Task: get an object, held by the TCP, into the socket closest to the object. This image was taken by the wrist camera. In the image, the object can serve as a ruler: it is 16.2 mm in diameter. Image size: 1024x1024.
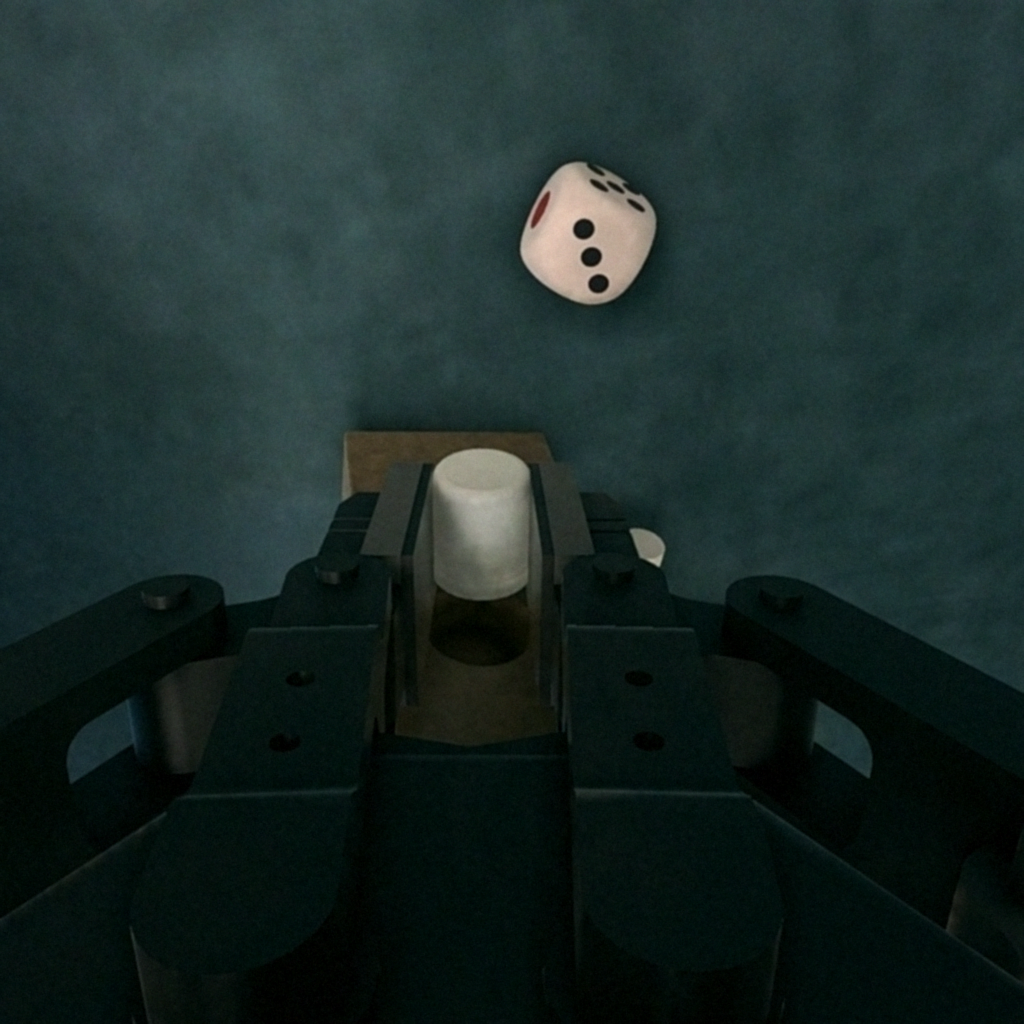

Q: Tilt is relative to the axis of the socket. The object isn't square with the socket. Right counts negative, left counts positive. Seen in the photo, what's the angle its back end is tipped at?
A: 7°

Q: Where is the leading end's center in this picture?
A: (481, 569)

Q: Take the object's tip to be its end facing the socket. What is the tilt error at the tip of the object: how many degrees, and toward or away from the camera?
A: 5° toward the camera

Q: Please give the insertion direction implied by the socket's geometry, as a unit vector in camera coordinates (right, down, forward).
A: [-0.14, 0.77, 0.62]

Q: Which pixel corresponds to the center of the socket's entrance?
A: (478, 623)

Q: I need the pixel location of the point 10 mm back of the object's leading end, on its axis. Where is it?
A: (481, 517)

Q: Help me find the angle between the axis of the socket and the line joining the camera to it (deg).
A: 45

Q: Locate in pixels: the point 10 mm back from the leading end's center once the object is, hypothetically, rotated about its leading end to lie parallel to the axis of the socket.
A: (489, 522)

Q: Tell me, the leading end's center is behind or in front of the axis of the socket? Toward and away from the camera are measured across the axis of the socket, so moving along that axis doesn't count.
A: behind

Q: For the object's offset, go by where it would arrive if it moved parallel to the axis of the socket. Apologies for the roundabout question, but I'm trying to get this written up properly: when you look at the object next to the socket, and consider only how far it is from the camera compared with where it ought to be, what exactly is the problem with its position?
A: It's too far from the camera

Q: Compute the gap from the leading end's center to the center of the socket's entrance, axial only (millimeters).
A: 5.8

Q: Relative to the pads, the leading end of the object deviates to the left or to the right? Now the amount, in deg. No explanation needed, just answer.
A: 0°

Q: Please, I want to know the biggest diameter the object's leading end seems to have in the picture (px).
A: 101

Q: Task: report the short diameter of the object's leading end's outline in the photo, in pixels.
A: 60

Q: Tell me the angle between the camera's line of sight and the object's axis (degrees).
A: 53

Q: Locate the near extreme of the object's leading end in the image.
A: (475, 600)

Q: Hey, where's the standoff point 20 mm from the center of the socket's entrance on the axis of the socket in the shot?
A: (494, 528)

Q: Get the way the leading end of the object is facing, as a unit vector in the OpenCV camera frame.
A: [-0.02, 0.83, 0.55]

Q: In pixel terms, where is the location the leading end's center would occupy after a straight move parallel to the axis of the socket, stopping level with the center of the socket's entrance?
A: (477, 594)
